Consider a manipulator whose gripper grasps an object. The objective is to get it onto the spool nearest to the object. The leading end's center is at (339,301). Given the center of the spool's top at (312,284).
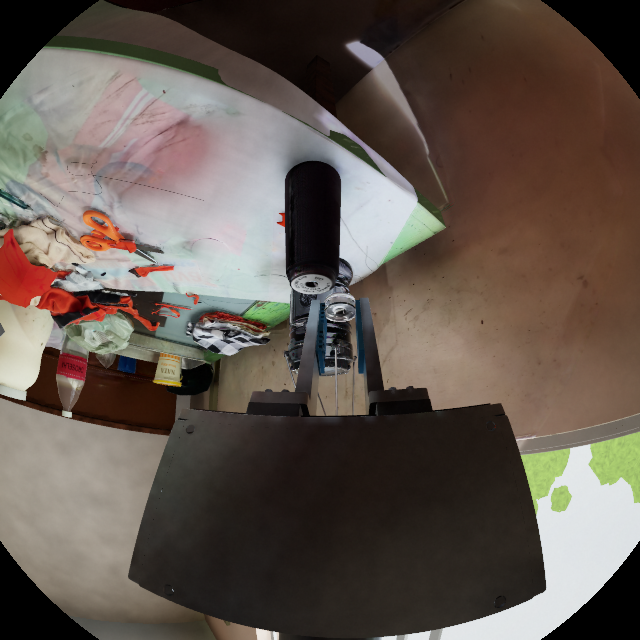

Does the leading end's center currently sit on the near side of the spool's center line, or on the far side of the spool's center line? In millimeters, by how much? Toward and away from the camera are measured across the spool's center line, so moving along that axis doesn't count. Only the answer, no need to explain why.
Far side, 3.2 mm
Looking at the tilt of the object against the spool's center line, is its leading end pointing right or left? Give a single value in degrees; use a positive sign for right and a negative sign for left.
1
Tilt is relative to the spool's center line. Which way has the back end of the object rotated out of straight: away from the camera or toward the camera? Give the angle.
Toward the camera, 12°
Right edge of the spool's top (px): (335,283)
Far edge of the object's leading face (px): (339,310)
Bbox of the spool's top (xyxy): [289, 272, 335, 294]
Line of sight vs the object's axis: 53°
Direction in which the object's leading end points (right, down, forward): [0.02, -0.84, 0.54]
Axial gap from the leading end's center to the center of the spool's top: 11.9 mm
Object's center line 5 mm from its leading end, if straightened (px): (340,308)
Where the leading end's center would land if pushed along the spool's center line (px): (339,286)
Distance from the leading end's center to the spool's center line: 18.9 mm
